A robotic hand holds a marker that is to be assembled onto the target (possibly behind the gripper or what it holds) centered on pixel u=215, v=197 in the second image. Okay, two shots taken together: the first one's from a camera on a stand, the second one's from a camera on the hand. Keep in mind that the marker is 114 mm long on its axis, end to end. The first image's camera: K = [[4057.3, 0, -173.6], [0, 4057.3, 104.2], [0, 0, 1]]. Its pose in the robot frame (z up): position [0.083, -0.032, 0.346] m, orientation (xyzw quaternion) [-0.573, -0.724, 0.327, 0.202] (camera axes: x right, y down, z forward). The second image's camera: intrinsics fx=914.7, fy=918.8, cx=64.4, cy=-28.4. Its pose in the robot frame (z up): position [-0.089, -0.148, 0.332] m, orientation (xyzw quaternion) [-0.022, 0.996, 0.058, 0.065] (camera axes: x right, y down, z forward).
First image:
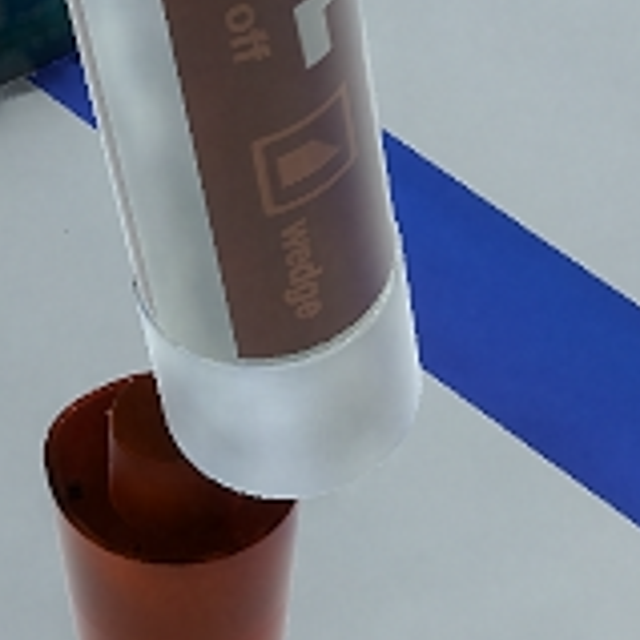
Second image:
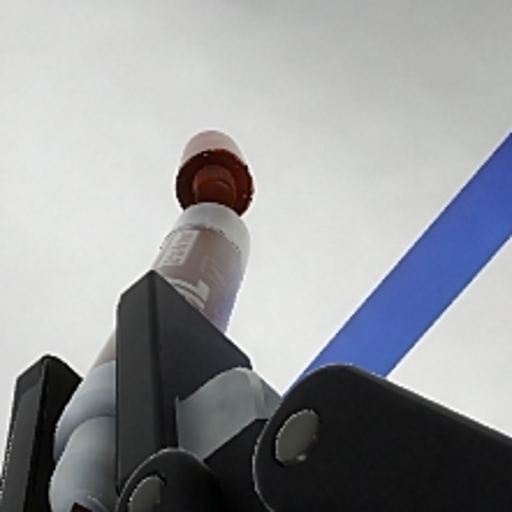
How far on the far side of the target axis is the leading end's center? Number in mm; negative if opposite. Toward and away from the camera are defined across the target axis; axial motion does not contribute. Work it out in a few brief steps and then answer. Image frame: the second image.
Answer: The second image: leading end at (211, 241), target at (215, 197)
The first image: leading end at (291, 390), target at (174, 414)
Let g be the gap along the axis, d the offset away from the second image's camera, and s the offset to the right in the second image
s ≈ -1.6 mm
In the second image it looks 9.6 mm out along the axis: 0.34 g + 0.94 d + 0.01 s = 9.6
In the first image it looks 1.4 mm out along the axis: 0.65 g - 0.08 d + 0.76 s = 1.4
Solving: g = 5.1 mm, d = 8.4 mm
So: 8.4
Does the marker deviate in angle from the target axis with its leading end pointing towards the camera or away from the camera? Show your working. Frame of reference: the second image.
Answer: Leading end at (211, 241)
50 mm back along its center line: (171, 331)
If it were straight, that would be at (218, 360)
The difference has a component of 26.6 px towards the camera
At about 5.61 px/mm, that's 26.6 / 5.61 = 4.7 mm
Its tail end leans asin(4.7 / 50) = 5° that way, so its leading end points away from the camera
So: away
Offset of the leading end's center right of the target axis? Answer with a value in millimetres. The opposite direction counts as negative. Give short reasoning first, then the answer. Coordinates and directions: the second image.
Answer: Leading end at (211, 241), target at (215, 197)
Gap along the axis ≈ 5.1 mm
Pushed straight on, it lands at (210, 232)
Its miss has a component of 7.0 px left
Scale that way ≈ 4.42 px/mm
Offset = 7.0 / 4.42 = 1.6 mm
So: -1.6
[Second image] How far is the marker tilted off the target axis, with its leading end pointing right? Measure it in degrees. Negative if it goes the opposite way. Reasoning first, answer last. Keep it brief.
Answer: Leading end at (211, 241)
50 mm back along its center line: (171, 331)
If it were straight, that would be at (218, 360)
The difference has a component of 44.7 px left
At about 5.91 px/mm, that's 44.7 / 5.91 = 7.6 mm
Its tail end leans asin(7.6 / 50) = 9° that way, so its leading end points right
So: 9
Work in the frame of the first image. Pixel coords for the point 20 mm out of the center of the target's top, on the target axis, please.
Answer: (167, 219)
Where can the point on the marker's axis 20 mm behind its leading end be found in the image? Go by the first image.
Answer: (259, 225)
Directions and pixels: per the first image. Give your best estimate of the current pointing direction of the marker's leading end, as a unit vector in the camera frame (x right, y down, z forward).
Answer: [0.20, 0.59, 0.78]
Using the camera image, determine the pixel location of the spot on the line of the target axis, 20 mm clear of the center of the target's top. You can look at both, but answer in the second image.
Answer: (217, 231)
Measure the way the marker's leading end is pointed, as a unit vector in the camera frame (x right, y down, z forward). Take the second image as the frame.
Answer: [0.29, -0.03, 0.96]
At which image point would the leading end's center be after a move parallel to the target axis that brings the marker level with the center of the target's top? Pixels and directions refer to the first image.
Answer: (292, 438)
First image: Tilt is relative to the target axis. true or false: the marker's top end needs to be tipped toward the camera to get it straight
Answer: false
